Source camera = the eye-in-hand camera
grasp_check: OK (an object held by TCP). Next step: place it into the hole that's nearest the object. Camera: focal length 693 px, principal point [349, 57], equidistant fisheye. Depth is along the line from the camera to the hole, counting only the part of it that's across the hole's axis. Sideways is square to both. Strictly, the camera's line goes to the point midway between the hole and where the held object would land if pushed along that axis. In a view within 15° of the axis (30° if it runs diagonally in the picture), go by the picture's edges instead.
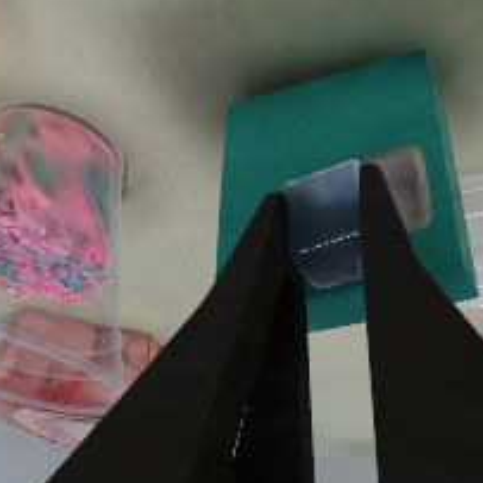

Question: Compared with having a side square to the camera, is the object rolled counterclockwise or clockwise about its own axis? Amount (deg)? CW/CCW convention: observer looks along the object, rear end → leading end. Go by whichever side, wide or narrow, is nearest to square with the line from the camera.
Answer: 22° clockwise

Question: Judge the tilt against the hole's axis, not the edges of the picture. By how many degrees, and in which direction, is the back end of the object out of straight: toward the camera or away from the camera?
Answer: 4°, toward the camera

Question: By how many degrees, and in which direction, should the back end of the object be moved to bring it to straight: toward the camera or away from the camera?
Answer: 4°, away from the camera

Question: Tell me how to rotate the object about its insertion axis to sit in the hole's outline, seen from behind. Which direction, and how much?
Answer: Clockwise, 7 degrees

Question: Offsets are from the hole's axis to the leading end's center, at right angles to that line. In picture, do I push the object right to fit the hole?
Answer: Yes

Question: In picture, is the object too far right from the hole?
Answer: No

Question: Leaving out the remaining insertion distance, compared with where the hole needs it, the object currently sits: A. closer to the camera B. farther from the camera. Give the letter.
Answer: A

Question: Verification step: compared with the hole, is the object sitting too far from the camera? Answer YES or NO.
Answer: NO
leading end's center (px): [352, 243]
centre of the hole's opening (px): [378, 194]
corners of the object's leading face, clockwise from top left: [305, 221], [384, 195], [402, 266], [318, 293]
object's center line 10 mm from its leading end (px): [336, 223]
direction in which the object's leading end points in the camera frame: [0.31, 0.62, 0.72]
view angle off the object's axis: 31°
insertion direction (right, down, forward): [0.34, 0.65, 0.68]

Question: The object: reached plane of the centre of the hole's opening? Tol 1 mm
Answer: no
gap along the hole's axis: 13.5 mm
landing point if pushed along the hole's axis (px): [372, 270]
